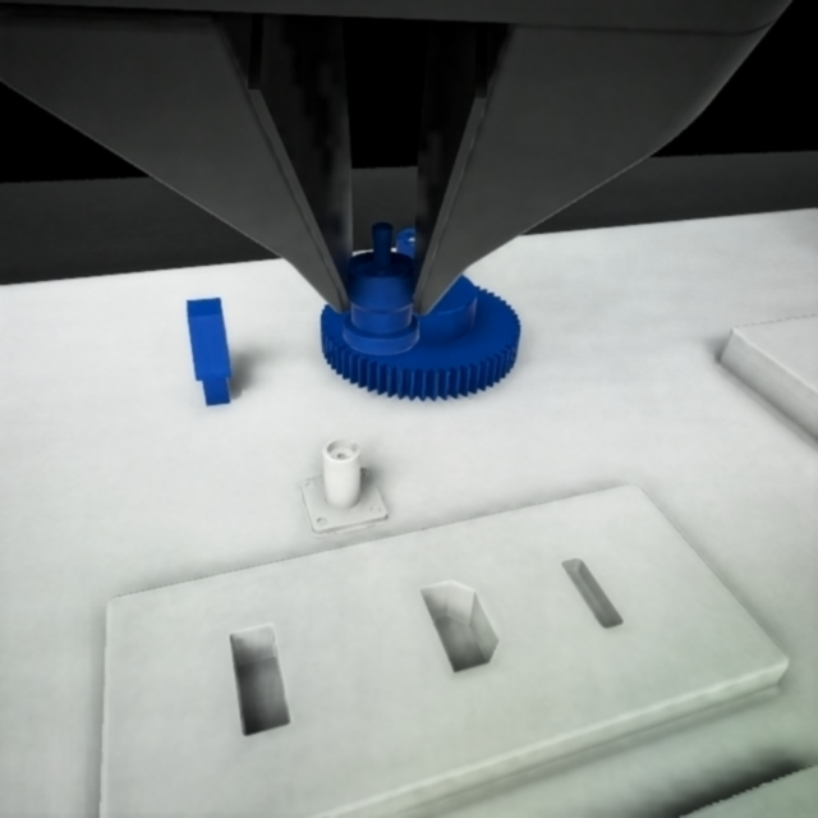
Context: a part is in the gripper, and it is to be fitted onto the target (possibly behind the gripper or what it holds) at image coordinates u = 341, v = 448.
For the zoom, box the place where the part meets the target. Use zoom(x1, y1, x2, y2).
zoom(130, 130, 560, 560)
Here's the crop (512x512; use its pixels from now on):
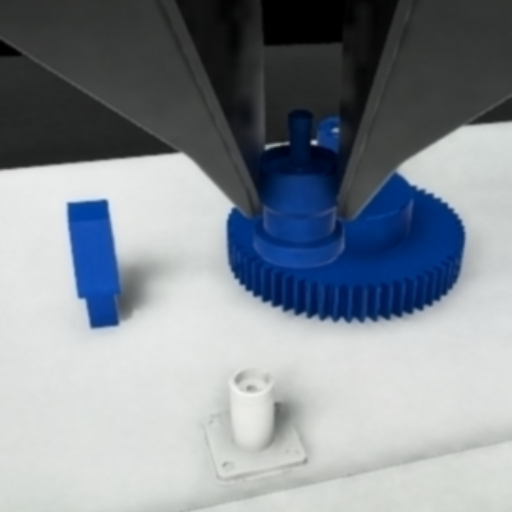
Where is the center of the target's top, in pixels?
(251, 379)
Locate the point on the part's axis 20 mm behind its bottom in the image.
(300, 124)
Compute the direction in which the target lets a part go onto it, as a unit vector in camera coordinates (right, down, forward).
[-0.04, 0.80, 0.60]
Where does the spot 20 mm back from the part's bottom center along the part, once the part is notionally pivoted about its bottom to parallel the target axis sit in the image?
(301, 125)
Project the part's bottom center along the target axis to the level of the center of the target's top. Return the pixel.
(296, 399)
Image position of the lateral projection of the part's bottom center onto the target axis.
(247, 228)
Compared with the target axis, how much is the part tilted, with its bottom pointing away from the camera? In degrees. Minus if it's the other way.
-1.9
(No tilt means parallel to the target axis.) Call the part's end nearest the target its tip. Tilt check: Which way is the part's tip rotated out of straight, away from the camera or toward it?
The tip is rotated 1.9° toward the camera.
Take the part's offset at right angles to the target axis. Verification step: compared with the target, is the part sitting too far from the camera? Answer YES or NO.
NO
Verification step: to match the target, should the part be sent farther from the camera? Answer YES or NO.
YES
